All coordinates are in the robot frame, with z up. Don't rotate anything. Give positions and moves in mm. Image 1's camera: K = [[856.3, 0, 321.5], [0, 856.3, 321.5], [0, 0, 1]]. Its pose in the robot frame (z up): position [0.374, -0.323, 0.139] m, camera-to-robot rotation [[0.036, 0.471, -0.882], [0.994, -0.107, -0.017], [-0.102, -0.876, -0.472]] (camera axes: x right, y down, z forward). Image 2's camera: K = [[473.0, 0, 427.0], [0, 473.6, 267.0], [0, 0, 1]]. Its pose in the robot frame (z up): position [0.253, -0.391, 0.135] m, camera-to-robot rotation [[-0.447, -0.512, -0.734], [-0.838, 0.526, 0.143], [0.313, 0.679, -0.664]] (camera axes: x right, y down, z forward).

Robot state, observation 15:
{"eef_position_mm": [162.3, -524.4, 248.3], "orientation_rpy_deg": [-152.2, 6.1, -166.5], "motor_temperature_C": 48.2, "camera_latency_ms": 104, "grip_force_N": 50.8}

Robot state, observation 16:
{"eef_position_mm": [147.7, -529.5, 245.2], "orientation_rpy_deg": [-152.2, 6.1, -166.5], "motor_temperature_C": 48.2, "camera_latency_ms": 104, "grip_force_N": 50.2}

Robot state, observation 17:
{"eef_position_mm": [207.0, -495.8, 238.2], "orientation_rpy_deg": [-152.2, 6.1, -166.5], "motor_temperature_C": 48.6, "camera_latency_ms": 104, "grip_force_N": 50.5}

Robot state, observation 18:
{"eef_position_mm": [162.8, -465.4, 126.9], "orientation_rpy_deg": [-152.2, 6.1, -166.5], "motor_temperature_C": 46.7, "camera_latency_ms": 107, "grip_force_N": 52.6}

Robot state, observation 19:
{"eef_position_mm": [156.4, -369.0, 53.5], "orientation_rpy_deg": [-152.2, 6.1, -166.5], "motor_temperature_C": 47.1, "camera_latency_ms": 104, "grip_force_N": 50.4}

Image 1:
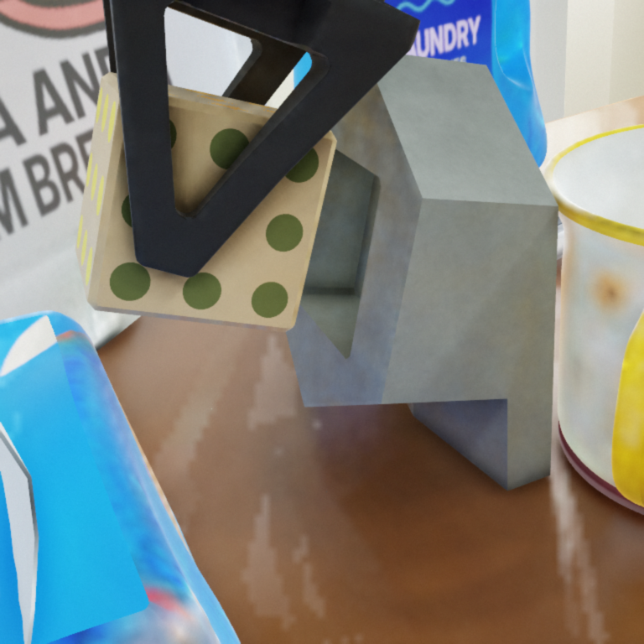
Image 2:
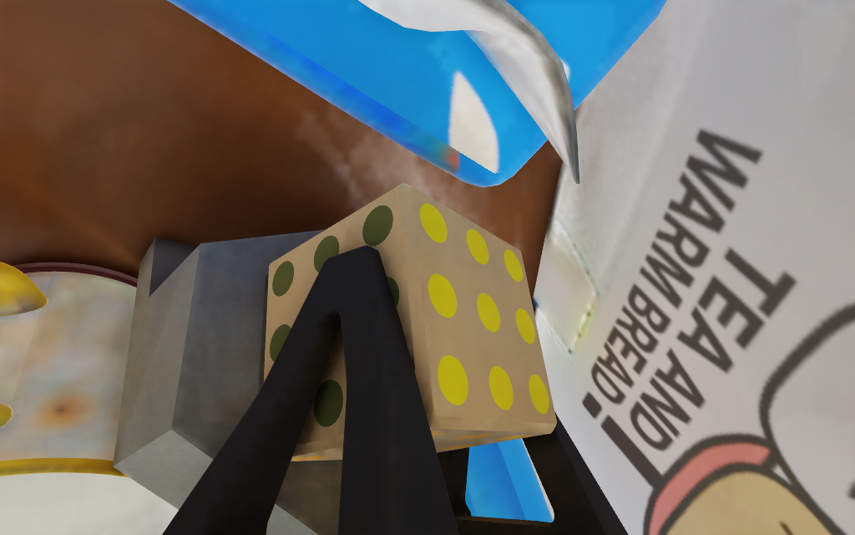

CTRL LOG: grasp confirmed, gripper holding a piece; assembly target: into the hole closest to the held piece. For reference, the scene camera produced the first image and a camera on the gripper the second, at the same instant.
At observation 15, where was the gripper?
[162.3, -524.4, 248.3]
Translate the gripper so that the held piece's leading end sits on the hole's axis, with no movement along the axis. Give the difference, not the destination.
[-10.4, -6.8, -11.5]
